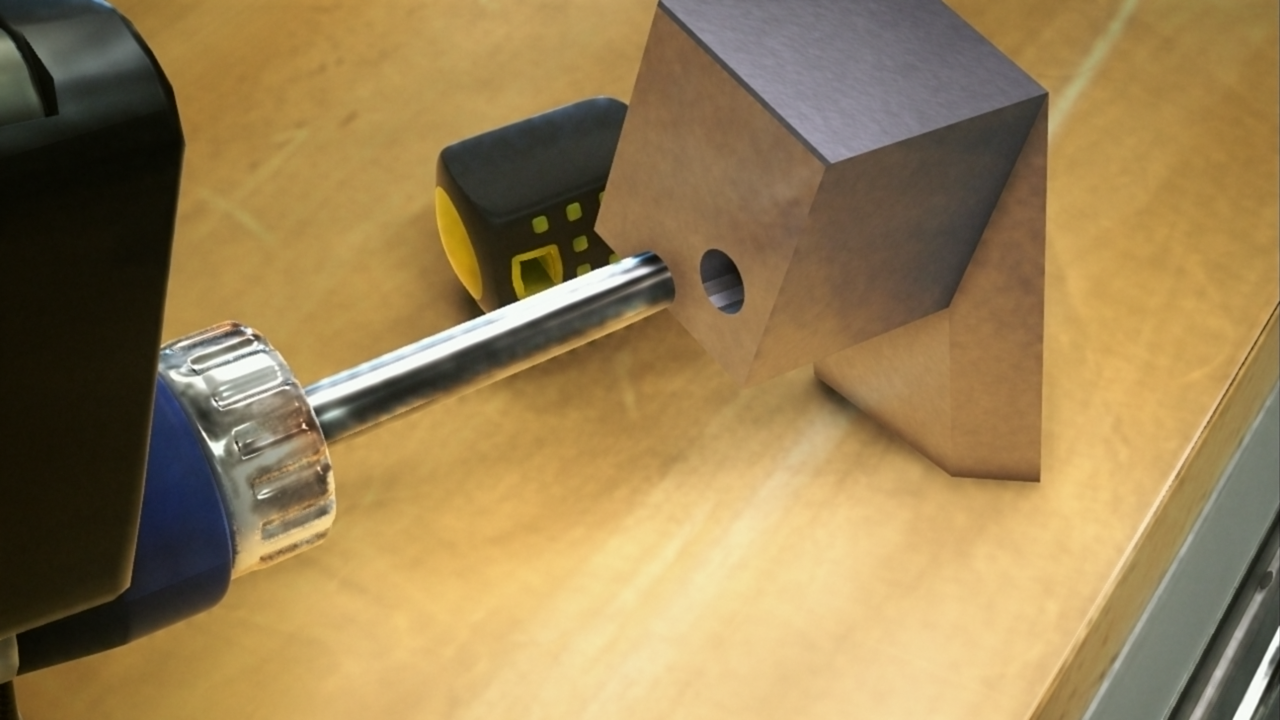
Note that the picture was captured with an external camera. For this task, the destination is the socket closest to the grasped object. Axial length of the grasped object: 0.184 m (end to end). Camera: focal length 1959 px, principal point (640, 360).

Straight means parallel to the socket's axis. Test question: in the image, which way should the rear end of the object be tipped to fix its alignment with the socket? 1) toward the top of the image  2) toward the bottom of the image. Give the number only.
1
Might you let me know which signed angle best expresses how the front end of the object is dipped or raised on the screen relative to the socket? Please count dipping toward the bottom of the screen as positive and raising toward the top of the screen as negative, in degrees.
-2°
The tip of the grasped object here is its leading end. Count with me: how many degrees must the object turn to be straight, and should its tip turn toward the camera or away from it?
4 degrees, away from the camera.
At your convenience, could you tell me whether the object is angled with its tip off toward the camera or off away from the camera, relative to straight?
Toward
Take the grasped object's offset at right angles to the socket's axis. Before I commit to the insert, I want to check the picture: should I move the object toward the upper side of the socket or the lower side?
Move it toward the lower side in the picture.
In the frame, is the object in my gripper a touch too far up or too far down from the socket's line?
up
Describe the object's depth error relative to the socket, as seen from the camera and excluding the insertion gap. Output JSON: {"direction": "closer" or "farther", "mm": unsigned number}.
{"direction": "farther", "mm": 1.8}
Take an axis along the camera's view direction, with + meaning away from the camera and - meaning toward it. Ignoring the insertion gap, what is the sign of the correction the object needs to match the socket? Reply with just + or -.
-
